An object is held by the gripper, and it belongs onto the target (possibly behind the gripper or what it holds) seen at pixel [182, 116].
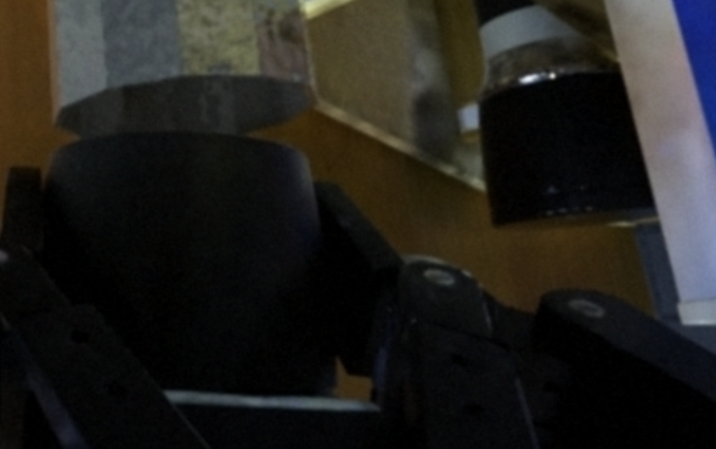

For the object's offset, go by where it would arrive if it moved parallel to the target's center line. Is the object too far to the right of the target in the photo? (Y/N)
N

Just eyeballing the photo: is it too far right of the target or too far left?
It's too far left.

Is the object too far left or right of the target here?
left

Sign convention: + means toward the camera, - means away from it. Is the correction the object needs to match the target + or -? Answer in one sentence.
The correction is +.

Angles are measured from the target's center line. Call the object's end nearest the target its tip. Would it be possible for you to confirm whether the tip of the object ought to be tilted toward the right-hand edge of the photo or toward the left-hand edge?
It ought to be tilted toward the left-hand edge.

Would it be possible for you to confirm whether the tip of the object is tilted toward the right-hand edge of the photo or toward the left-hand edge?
It is tilted toward the right-hand edge.

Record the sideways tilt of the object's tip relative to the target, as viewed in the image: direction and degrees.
Right, 5°
